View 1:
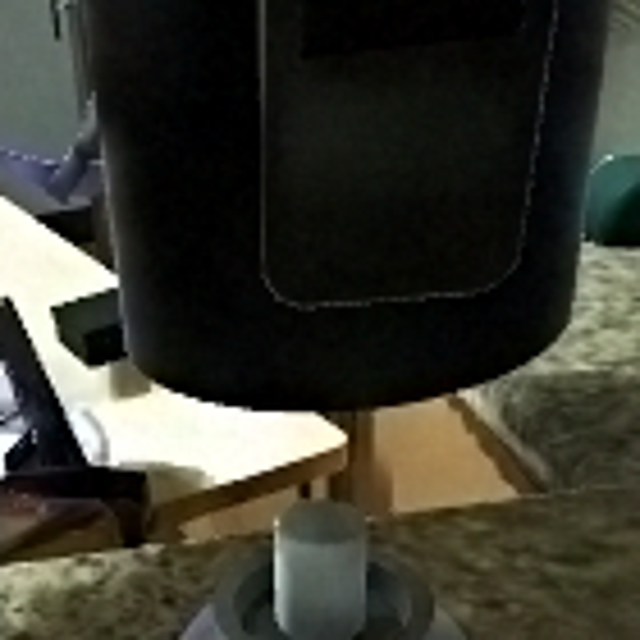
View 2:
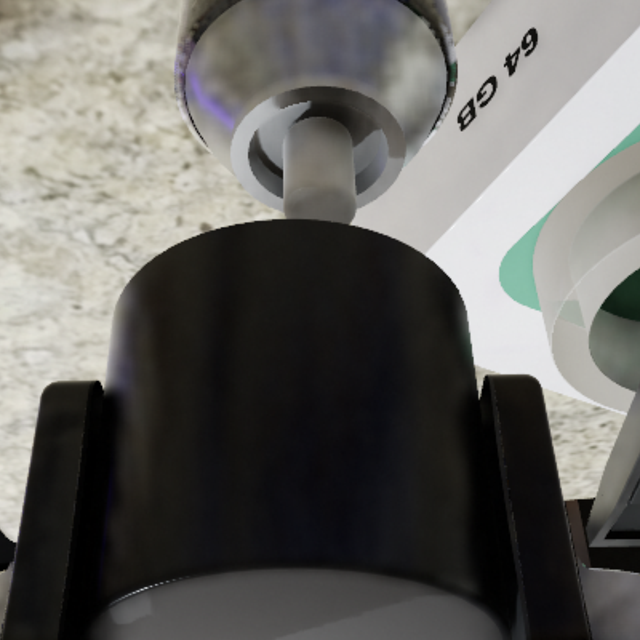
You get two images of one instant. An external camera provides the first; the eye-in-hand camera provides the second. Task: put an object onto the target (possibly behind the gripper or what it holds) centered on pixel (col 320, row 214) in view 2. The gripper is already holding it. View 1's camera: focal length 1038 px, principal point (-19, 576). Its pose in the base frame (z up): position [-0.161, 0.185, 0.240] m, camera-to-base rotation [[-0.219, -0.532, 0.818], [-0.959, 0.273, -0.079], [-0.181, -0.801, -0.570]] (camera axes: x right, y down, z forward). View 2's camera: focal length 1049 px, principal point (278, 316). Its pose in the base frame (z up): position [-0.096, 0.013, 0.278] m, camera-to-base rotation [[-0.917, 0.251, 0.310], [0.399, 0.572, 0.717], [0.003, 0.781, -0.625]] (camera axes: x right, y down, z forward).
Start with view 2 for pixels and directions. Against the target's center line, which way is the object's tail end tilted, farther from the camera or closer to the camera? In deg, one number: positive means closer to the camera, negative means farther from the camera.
-1
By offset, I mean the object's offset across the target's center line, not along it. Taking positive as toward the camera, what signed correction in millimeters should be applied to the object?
-2 mm
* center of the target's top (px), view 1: (320, 519)
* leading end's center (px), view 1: (334, 314)
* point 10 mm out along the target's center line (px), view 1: (321, 454)
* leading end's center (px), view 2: (290, 338)
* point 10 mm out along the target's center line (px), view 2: (322, 260)
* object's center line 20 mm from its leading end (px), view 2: (290, 458)
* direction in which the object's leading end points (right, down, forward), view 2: [0.00, -0.79, 0.61]
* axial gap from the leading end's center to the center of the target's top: 27 mm
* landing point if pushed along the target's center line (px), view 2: (288, 207)
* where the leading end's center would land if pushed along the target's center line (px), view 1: (331, 497)
